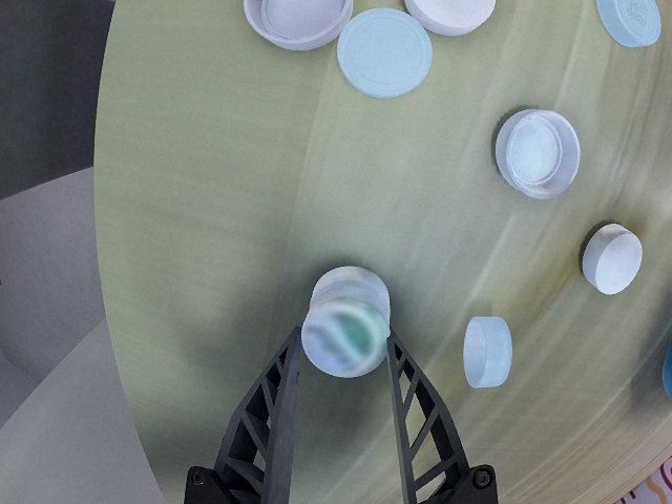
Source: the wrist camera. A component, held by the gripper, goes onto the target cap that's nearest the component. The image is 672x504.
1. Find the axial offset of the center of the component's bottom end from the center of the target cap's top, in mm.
7

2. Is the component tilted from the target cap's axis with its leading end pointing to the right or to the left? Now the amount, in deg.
2° right

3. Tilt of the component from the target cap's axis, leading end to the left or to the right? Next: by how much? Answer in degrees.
2° right

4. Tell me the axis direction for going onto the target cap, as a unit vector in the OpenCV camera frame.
[0.09, -0.40, 0.91]

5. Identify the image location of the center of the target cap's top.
(349, 316)

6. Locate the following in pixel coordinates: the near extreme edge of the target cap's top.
(352, 280)

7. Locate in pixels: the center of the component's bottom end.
(348, 324)

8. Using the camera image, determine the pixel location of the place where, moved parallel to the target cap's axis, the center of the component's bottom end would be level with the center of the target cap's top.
(349, 315)

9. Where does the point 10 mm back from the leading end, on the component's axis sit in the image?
(346, 335)

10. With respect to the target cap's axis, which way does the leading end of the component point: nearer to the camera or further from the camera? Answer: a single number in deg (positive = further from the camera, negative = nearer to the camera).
12
